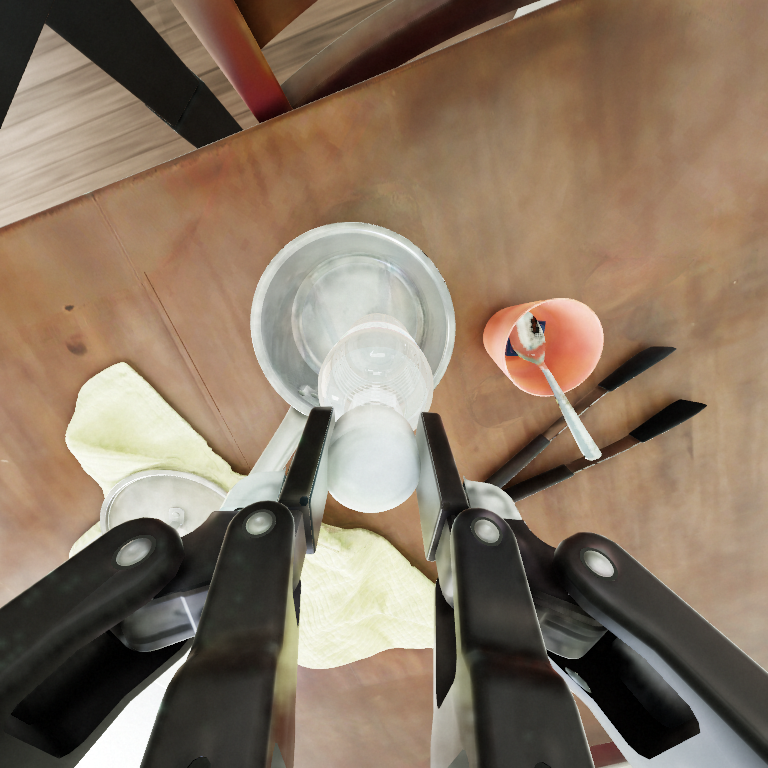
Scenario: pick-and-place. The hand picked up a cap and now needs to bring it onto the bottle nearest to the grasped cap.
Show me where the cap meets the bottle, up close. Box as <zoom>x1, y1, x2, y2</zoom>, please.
<zoom>290, 330, 450, 490</zoom>
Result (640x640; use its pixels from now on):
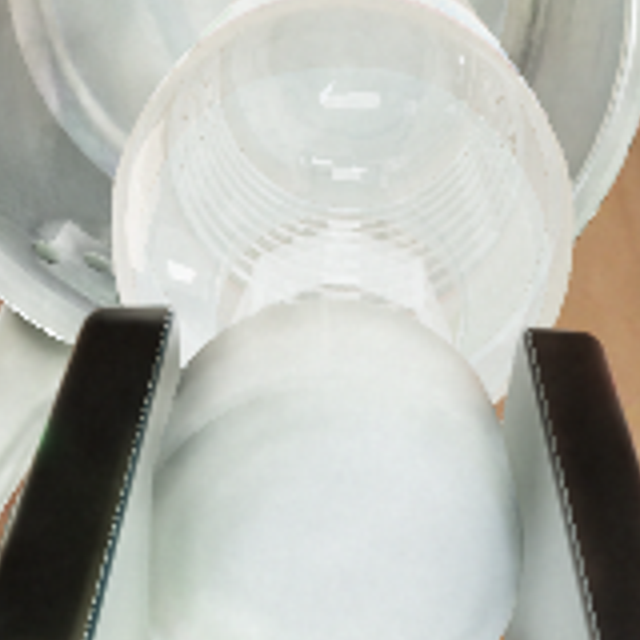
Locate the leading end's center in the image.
(328, 461)
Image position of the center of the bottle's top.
(336, 380)
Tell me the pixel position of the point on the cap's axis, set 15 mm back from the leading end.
(327, 556)
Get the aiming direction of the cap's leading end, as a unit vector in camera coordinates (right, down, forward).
[-0.03, -0.27, 0.96]
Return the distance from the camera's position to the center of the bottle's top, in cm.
12.5 cm
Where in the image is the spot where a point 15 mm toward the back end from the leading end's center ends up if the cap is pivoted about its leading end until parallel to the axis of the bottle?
(322, 560)
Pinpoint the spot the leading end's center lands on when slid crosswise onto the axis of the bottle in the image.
(332, 477)
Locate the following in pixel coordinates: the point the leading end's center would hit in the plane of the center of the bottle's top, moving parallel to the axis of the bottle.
(333, 365)
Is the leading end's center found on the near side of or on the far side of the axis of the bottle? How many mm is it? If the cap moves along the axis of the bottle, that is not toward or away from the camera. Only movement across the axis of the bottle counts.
Near side, 1.6 mm
